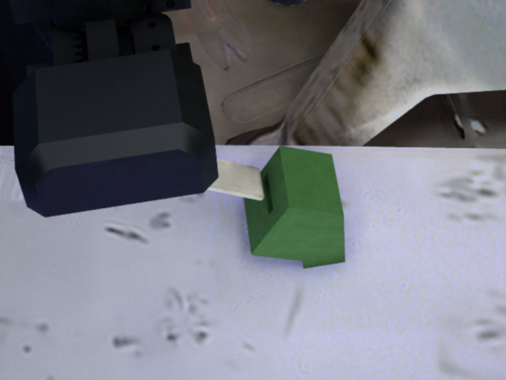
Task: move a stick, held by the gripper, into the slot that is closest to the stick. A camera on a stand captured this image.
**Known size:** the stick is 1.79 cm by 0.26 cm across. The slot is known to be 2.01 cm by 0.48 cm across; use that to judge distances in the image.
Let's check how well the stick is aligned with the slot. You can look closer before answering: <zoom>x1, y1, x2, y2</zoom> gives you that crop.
<zoom>200, 130, 300, 230</zoom>
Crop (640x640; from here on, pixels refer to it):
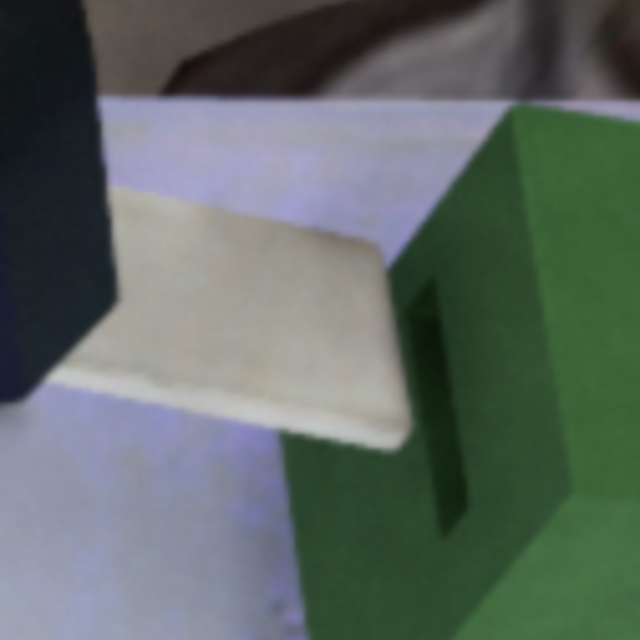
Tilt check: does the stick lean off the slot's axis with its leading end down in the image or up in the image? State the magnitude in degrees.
down, 3.0°
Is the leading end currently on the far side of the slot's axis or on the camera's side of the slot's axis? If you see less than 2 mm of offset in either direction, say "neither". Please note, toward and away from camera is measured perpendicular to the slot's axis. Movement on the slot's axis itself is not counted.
camera's side
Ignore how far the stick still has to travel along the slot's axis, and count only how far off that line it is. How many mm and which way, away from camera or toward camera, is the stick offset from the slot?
3.6 mm toward the camera.
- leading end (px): [393, 347]
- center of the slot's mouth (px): [437, 407]
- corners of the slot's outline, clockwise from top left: [433, 273], [470, 507], [441, 543], [405, 309]
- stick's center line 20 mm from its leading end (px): [136, 293]
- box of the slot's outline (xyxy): [405, 273, 470, 543]
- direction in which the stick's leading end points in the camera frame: [0.89, 0.18, 0.42]
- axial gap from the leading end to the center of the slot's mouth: 5.7 mm
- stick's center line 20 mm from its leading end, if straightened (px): [131, 308]
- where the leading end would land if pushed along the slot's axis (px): [466, 358]
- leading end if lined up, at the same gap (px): [364, 396]
